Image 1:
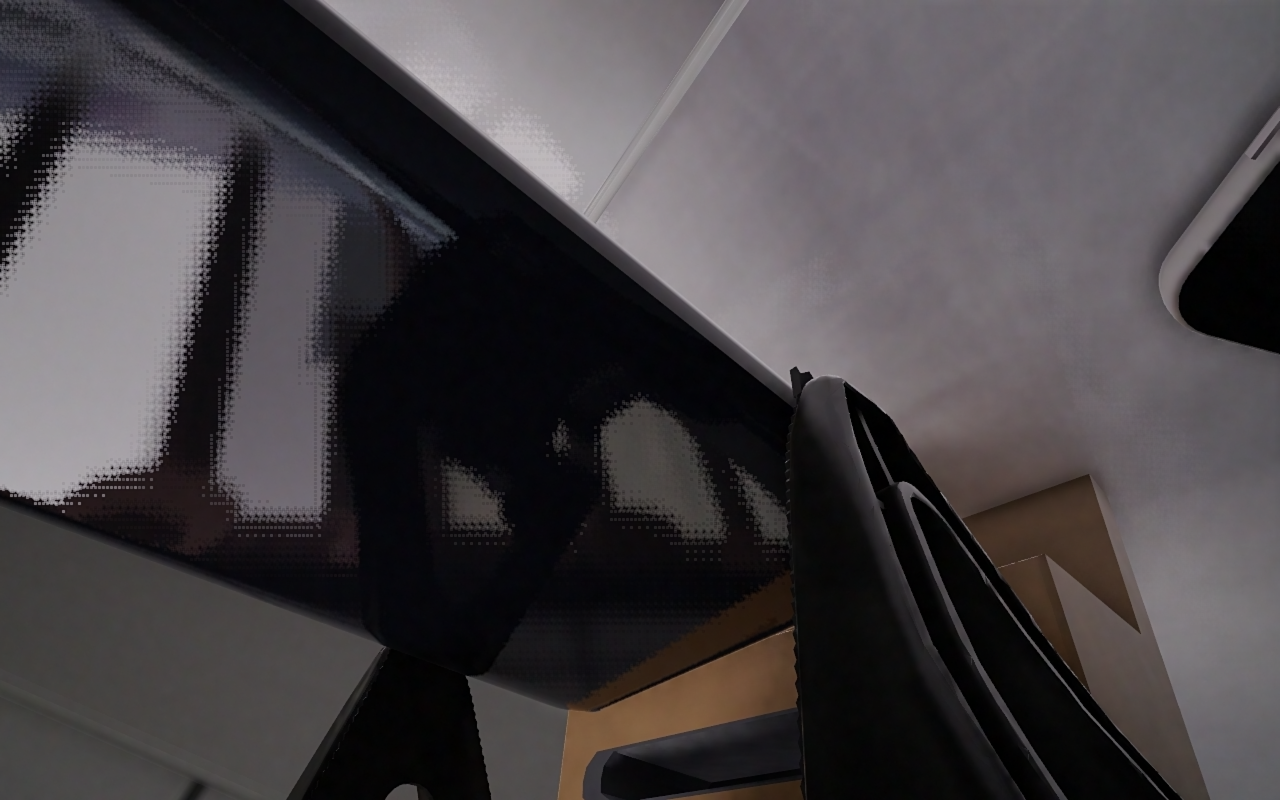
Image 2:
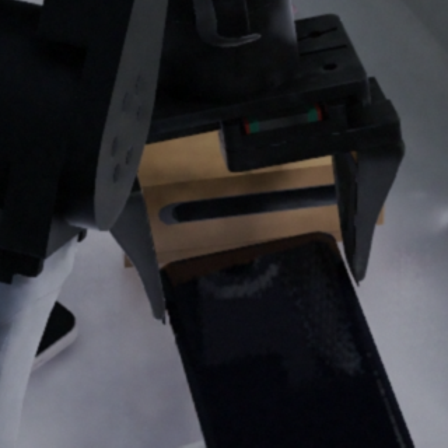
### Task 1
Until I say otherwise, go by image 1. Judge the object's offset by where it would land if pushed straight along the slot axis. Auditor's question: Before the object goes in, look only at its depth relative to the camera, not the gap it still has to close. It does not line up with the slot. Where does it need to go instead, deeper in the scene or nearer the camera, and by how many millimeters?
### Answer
Deeper in the scene, 5 mm
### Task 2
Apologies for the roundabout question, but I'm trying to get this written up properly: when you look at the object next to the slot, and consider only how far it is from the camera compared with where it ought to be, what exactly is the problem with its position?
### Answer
It's too close to the camera
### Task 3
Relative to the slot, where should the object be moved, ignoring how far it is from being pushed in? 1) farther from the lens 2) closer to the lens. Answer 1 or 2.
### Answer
1
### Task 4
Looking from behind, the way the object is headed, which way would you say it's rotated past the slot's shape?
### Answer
Counterclockwise.
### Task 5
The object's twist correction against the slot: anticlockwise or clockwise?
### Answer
The twist correction is clockwise.
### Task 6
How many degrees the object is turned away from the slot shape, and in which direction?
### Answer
6° counterclockwise
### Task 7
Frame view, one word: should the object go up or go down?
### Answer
down
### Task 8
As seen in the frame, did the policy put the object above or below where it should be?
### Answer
Above
